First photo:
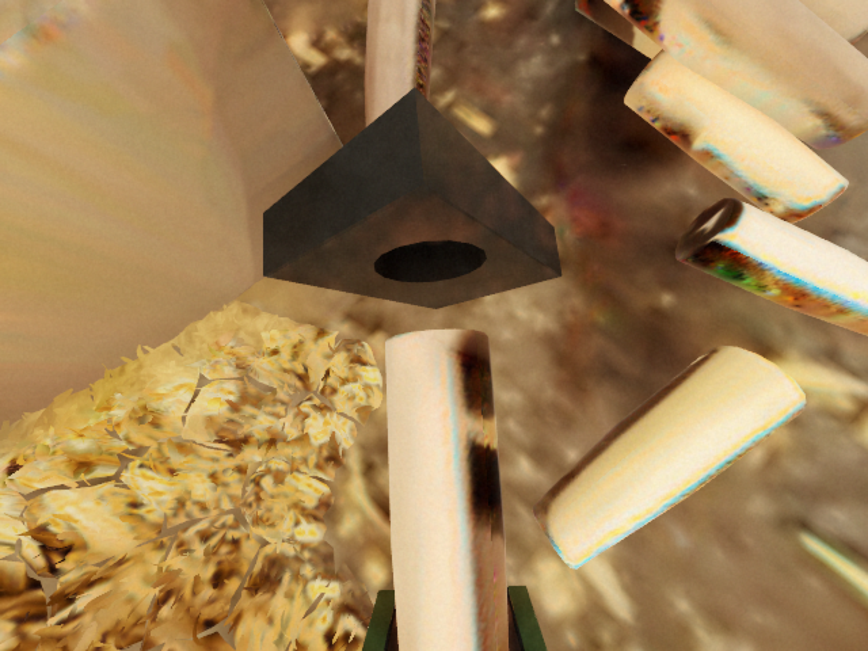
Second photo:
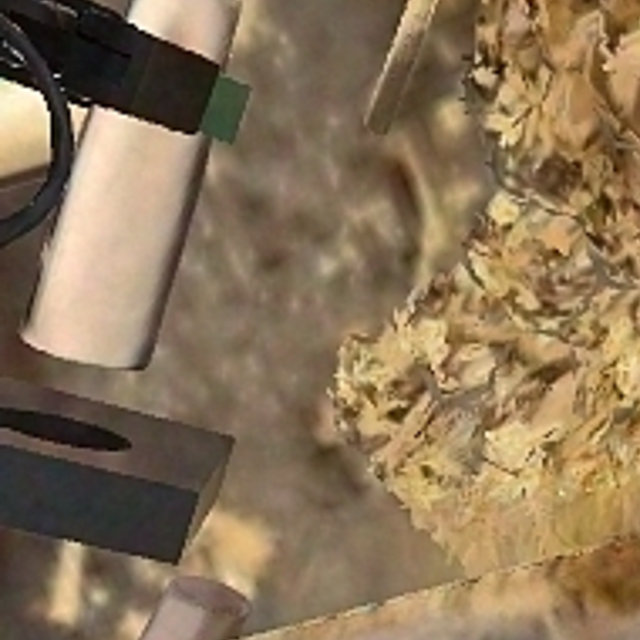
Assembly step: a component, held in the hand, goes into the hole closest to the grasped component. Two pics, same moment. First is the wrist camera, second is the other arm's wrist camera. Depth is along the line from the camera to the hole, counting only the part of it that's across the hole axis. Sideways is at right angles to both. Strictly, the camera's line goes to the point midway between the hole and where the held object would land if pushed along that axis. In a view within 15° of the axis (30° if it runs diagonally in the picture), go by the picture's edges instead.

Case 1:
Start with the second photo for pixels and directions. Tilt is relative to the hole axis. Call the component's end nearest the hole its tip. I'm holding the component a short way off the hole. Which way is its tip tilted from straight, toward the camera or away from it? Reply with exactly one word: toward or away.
away
